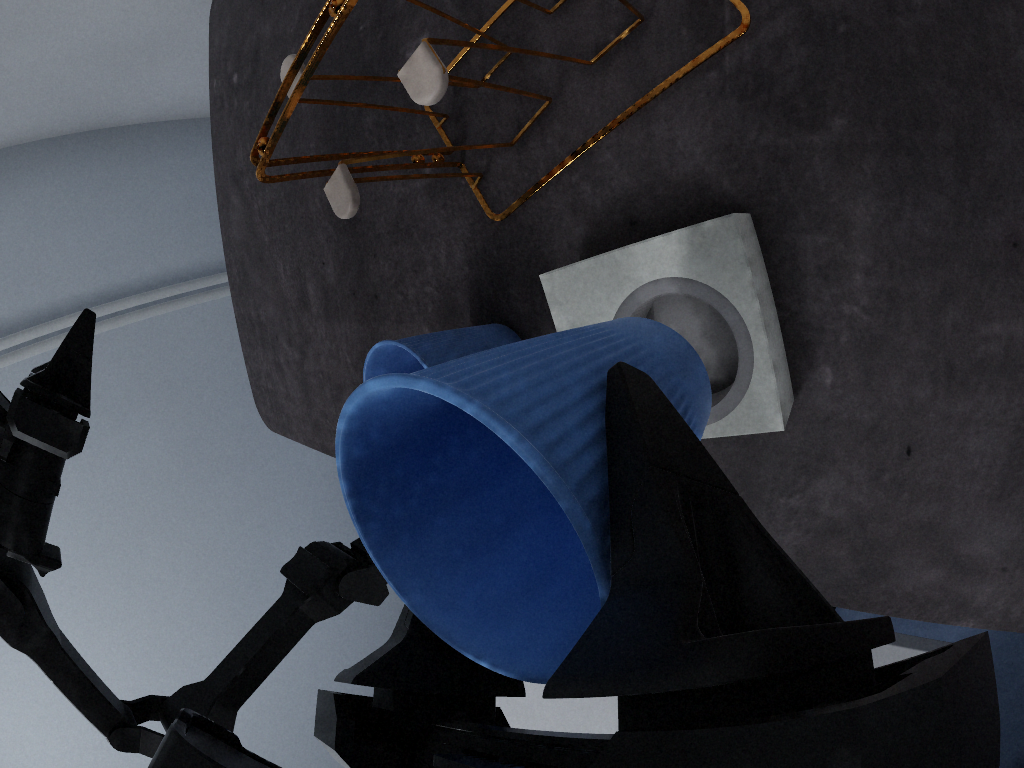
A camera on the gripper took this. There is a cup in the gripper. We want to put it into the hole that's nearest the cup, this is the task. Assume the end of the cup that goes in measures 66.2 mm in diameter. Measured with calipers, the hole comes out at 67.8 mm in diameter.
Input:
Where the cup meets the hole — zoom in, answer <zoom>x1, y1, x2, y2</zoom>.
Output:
<zoom>400, 140, 870, 610</zoom>
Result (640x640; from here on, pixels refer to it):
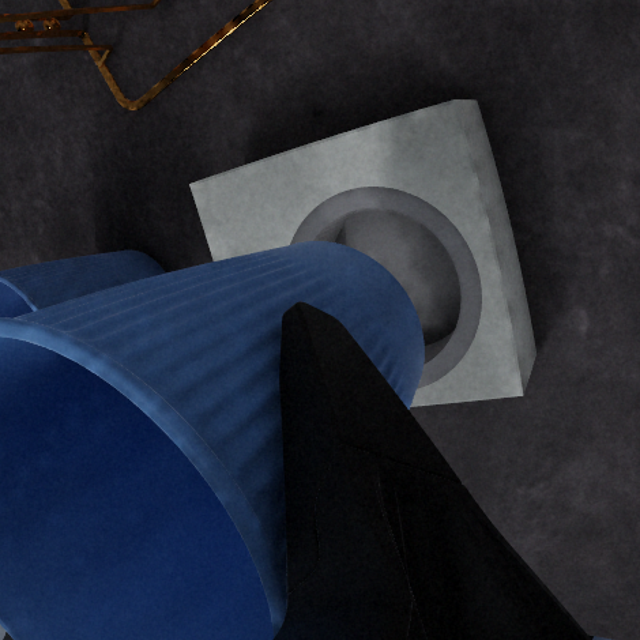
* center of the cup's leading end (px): (328,339)
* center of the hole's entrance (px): (378,293)
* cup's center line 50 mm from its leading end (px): (241,415)
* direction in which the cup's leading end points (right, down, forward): [0.60, -0.33, 0.72]
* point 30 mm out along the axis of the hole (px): (351,315)
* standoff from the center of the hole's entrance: 77.1 mm
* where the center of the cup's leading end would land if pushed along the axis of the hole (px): (404,275)
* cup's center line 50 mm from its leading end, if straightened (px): (241,409)

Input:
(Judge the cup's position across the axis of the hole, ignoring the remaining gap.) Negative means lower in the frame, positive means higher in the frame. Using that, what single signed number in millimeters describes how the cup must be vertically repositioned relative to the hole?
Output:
-9.4 mm

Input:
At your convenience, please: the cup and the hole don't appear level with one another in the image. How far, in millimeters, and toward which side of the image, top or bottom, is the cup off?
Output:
Toward the top, 9.4 mm

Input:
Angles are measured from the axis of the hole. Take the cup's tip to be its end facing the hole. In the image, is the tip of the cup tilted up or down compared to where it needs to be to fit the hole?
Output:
up

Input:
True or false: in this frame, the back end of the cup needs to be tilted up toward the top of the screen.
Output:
True
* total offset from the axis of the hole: 13.7 mm
